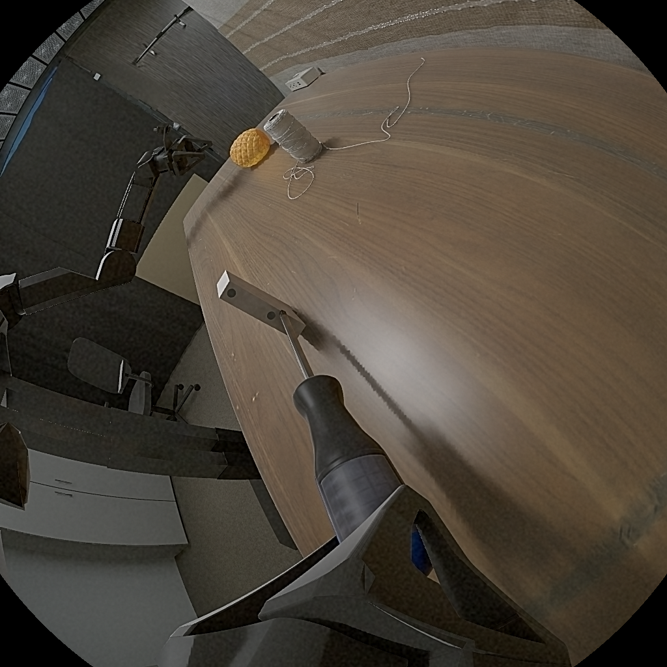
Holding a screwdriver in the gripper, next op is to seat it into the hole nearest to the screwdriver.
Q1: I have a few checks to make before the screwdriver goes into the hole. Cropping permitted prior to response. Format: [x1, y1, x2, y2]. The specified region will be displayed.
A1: [240, 250, 340, 350]
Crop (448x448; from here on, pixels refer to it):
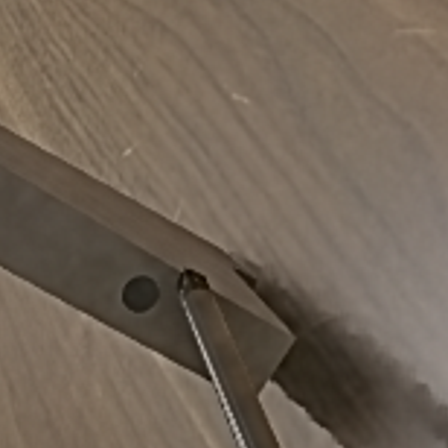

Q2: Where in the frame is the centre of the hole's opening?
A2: [140, 294]

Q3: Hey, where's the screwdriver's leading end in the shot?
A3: [185, 270]

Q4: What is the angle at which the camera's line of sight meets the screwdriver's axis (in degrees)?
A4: 27 deg

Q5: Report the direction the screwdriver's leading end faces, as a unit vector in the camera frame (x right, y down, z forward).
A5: [-0.33, -0.50, 0.80]

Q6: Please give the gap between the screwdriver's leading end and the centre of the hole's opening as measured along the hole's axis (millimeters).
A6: 0.4 mm

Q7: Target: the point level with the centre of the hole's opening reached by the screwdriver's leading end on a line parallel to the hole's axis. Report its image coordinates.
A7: [185, 270]

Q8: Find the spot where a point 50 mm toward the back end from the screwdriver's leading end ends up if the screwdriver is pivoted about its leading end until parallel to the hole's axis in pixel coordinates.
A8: [264, 367]

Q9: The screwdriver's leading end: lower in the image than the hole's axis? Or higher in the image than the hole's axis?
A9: higher

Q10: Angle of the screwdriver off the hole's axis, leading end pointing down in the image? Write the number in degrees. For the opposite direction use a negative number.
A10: -7

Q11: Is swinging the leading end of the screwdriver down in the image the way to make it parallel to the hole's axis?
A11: yes

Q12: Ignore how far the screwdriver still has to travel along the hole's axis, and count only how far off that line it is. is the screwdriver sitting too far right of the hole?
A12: yes
